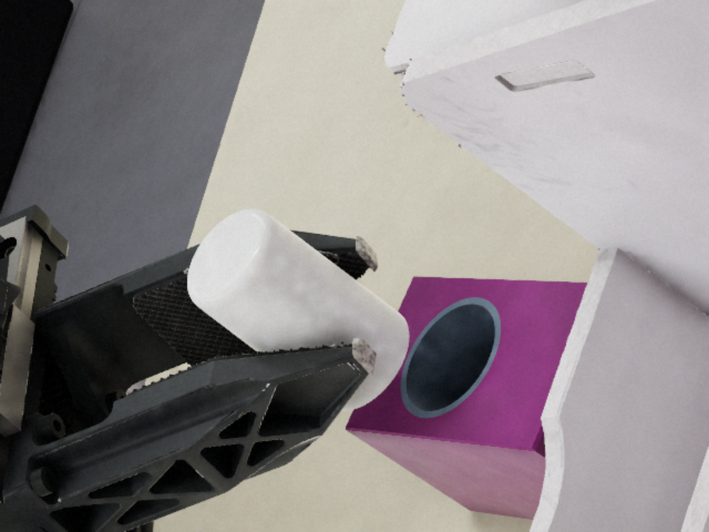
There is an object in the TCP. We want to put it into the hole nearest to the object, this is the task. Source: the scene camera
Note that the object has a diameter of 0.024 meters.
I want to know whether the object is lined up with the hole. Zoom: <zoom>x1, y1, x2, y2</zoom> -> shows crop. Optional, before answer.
<zoom>210, 122, 620, 532</zoom>
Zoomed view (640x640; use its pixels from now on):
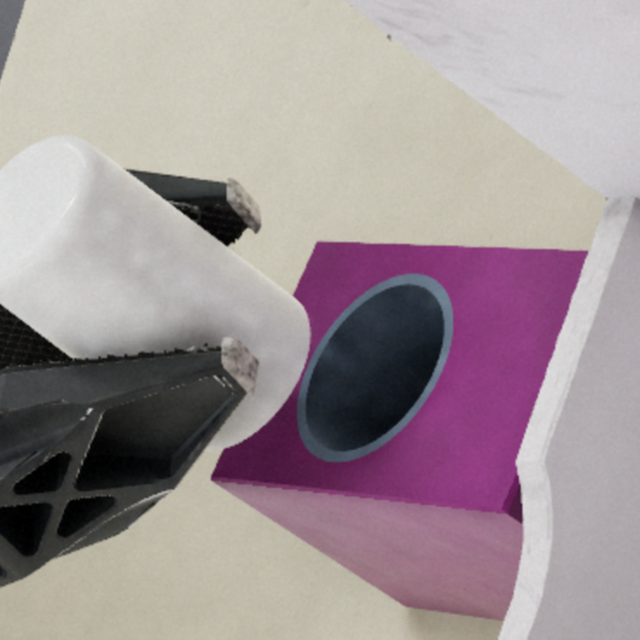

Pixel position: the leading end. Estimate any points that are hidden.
(242, 372)

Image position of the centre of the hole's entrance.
(374, 367)

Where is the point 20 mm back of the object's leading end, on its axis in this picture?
(141, 296)

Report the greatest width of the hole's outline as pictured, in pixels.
189

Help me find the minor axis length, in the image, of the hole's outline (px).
107

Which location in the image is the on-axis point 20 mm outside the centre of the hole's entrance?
(270, 295)

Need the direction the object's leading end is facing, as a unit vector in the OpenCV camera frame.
[0.66, 0.52, 0.55]

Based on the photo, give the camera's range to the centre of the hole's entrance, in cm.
56.8 cm

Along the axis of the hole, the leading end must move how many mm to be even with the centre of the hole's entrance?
16.4 mm

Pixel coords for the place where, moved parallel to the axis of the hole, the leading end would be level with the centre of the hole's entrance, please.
(327, 430)

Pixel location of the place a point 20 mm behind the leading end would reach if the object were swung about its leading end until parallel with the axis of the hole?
(135, 300)

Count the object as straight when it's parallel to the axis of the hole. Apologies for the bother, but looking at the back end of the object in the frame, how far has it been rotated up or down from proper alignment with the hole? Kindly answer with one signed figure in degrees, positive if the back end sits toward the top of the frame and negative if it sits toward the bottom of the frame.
+2.6°

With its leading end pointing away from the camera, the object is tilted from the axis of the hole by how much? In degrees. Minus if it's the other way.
1.5
